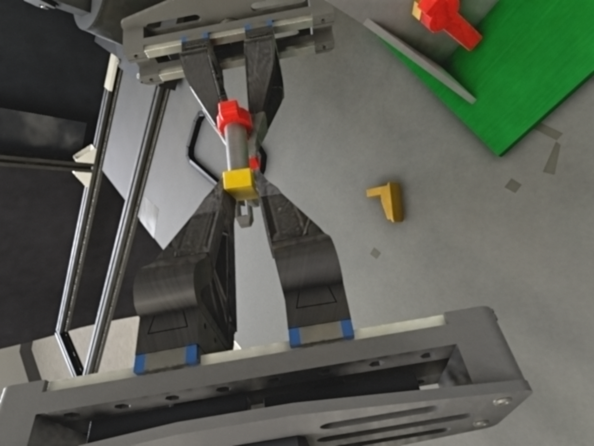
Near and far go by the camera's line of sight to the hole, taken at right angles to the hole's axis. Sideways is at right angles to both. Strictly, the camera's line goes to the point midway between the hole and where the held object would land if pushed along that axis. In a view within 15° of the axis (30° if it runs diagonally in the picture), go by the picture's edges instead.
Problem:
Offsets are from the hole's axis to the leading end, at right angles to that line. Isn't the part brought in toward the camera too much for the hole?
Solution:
Yes

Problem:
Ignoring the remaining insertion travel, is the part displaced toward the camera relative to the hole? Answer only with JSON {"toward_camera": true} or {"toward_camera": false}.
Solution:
{"toward_camera": true}

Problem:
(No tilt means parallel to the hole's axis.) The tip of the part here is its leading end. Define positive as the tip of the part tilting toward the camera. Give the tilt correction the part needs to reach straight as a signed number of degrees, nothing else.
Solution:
10.5

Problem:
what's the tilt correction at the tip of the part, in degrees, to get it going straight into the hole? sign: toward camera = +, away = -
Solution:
+10.5°

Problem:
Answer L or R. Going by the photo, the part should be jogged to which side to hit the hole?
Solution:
L
